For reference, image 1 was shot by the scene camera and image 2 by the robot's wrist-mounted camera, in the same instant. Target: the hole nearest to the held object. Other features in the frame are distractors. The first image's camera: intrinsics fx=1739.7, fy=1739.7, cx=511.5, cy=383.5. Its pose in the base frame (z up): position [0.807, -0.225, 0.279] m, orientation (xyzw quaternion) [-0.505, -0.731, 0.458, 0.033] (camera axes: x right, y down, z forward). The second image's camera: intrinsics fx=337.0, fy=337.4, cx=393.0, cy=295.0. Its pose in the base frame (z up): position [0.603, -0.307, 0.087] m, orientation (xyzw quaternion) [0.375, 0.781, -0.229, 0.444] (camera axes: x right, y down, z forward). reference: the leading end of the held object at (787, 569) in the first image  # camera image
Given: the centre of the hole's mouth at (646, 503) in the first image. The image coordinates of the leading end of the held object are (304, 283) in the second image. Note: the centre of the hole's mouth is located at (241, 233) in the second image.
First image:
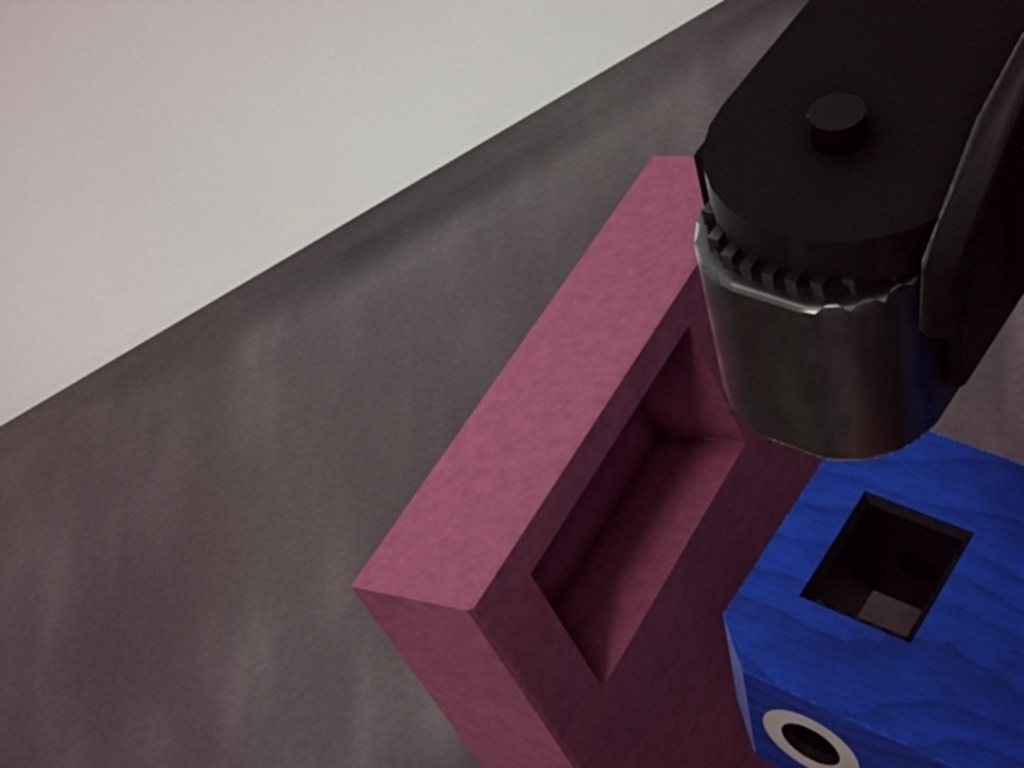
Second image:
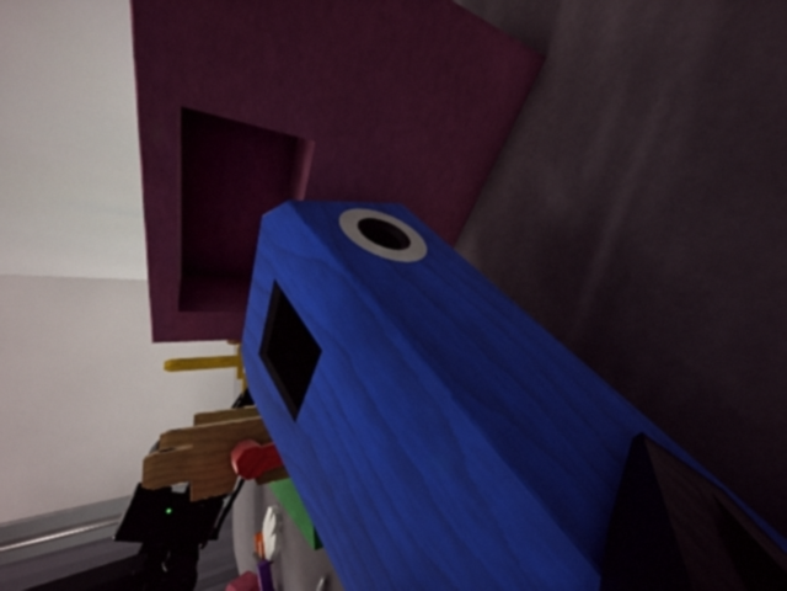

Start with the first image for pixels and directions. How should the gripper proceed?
Tilt the held object's back end 13 degrees up in the image and 11 degrees toward the camera, pivoting on its leading end. Shift the held object 7.8 mm up in the image and 10.8 mm toward the camera. Then push it straight in.
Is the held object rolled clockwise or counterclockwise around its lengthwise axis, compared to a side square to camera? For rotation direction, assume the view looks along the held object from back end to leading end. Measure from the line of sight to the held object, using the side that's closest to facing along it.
Clockwise
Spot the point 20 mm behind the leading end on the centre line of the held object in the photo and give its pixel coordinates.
(894, 614)
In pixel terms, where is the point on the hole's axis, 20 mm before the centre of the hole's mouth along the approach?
(743, 516)
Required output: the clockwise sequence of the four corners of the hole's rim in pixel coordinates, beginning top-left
(688, 325), (745, 442), (602, 688), (530, 574)
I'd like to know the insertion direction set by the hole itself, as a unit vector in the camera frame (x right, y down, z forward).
[-0.77, -0.07, 0.64]
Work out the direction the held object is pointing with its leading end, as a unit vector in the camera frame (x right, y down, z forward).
[-0.82, -0.32, 0.48]
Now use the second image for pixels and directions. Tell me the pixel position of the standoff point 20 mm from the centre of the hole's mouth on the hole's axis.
(246, 273)
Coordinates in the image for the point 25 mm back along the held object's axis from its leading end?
(356, 355)
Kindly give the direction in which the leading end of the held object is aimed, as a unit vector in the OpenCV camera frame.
[-0.59, -0.65, 0.48]
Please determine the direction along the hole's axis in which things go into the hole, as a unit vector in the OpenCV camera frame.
[-0.38, -0.61, 0.69]
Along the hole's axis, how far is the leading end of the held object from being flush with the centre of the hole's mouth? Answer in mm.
23.6 mm
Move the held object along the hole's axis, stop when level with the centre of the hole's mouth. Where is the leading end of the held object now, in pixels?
(288, 238)
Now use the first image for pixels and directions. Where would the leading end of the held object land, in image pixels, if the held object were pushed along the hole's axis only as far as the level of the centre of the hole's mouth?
(673, 551)
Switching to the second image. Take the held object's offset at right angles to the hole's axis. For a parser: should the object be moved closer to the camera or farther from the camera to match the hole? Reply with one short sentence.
It should be moved closer to the camera.
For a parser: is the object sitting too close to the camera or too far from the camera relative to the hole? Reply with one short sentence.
It is too far from the camera.
